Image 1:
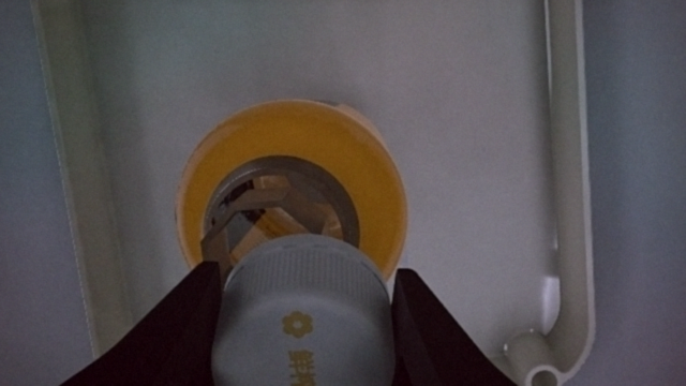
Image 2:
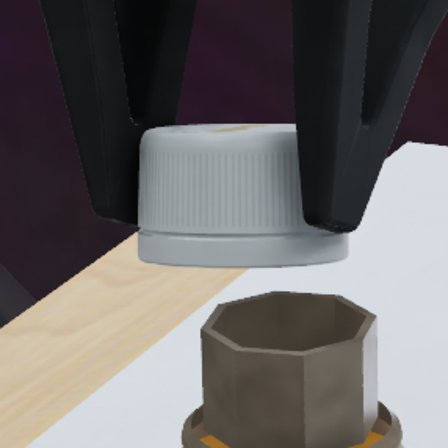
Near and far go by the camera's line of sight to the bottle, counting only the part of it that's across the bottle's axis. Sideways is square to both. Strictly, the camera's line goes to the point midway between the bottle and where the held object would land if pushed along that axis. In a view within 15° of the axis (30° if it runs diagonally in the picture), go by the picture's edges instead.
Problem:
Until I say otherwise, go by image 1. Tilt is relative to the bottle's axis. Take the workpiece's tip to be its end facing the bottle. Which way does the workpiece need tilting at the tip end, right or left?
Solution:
Right

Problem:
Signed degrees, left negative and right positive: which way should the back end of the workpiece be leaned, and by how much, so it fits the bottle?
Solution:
-9.8°

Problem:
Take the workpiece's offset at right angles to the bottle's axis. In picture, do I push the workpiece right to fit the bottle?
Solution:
No

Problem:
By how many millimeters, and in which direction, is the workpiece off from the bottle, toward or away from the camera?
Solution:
2 mm away from the camera

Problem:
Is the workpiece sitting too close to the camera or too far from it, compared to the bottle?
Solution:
Too far

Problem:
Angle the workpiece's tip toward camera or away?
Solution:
away

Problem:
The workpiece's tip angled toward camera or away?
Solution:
toward

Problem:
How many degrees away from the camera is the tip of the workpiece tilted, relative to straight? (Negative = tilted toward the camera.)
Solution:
-11.6°
